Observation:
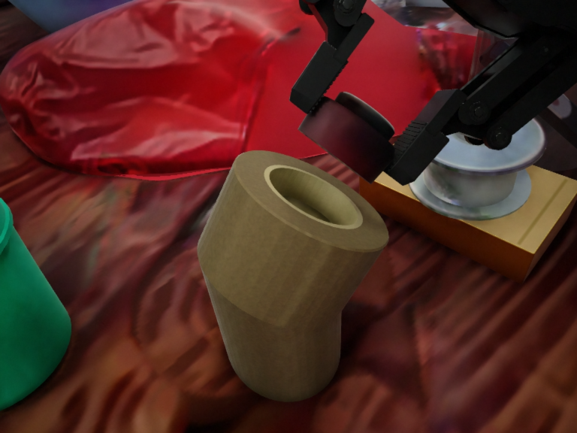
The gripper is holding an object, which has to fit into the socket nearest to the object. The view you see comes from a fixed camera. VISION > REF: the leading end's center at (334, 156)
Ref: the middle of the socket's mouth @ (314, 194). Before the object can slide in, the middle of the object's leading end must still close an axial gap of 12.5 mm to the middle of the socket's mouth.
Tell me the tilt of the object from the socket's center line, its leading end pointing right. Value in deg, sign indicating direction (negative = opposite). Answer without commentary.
-8
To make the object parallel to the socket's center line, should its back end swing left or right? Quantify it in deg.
Left, 8 deg
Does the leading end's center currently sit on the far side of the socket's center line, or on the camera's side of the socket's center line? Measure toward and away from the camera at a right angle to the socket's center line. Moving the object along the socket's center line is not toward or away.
Far side
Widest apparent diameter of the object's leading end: 92 px
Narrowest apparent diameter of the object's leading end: 2 px
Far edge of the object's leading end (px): (332, 156)
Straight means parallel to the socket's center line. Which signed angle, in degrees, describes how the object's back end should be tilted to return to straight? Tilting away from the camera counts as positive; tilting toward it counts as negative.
-16°
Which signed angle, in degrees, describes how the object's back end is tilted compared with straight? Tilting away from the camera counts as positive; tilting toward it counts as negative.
+16°
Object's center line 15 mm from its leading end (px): (363, 117)
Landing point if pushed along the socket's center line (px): (315, 189)
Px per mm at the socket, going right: 3.2
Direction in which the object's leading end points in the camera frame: [-0.59, 0.79, 0.15]
